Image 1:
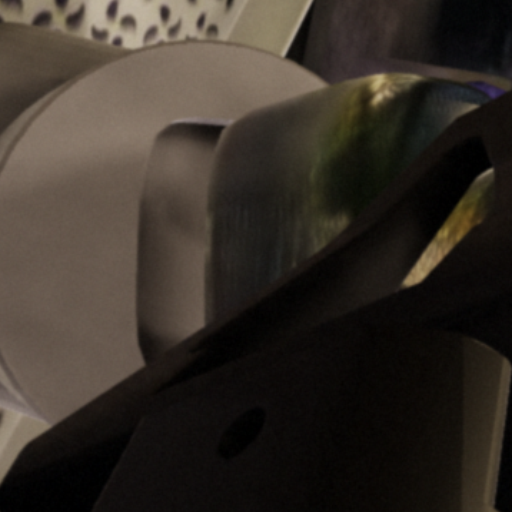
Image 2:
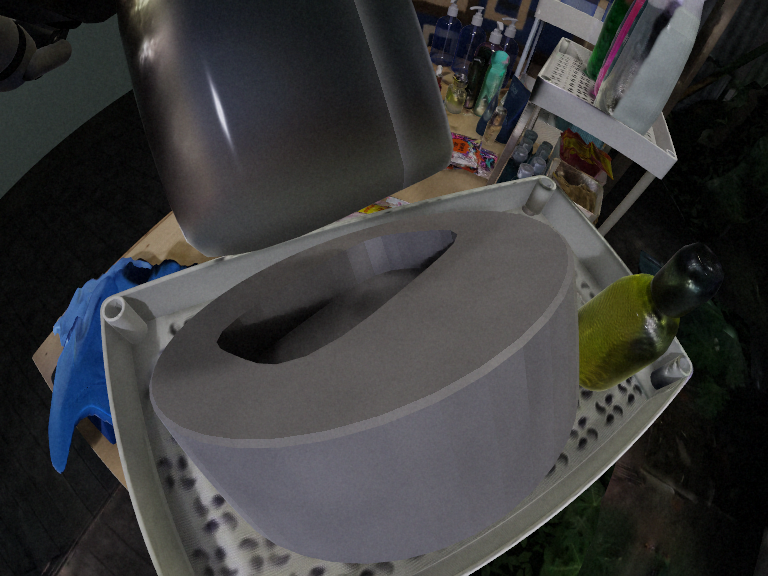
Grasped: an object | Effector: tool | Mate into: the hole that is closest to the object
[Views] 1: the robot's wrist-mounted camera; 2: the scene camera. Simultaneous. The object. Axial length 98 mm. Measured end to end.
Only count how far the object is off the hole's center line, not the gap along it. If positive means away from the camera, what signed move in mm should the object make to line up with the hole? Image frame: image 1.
-6.2 mm
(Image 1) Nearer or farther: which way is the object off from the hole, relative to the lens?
Farther
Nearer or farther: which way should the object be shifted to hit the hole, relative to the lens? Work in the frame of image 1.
Nearer
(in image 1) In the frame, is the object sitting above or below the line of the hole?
Above
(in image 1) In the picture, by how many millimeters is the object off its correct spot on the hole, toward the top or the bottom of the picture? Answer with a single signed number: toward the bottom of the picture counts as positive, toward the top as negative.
-0.6 mm
